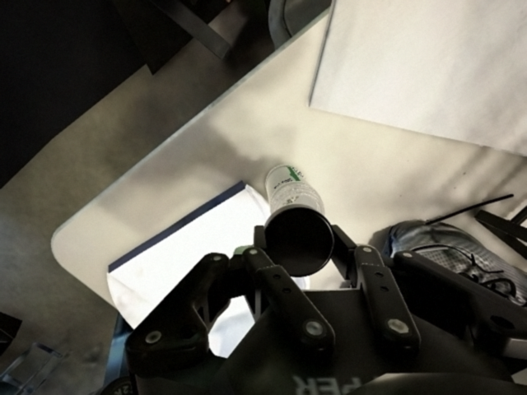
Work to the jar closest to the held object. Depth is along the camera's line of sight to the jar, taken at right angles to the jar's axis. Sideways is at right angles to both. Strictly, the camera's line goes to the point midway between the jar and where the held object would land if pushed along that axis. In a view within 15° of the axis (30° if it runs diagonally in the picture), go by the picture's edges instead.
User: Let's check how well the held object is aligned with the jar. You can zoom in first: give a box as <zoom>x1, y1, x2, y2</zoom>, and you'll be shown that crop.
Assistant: <zoom>230, 150, 360, 280</zoom>
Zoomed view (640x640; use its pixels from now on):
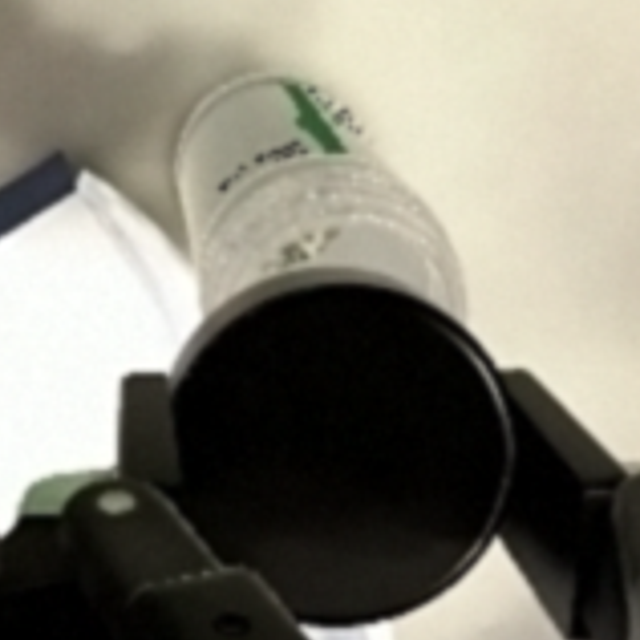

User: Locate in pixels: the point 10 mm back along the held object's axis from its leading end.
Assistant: (337, 454)

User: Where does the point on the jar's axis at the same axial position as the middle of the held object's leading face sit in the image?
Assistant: (383, 410)

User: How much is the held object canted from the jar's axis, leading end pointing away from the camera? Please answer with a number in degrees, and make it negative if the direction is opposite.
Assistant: 11

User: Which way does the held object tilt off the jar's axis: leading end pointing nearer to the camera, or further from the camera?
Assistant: further

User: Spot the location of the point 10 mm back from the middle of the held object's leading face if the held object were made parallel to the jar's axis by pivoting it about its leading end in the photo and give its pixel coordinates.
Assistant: (338, 467)

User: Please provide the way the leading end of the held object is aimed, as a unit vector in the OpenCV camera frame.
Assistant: [-0.02, -0.16, 0.99]

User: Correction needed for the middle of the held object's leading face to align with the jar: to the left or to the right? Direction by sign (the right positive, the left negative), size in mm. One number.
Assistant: 8.9

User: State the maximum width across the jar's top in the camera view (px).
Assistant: 253

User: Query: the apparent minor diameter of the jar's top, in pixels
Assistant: 223

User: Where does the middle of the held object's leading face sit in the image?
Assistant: (326, 430)

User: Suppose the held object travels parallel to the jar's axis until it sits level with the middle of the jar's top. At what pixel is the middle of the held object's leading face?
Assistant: (296, 347)
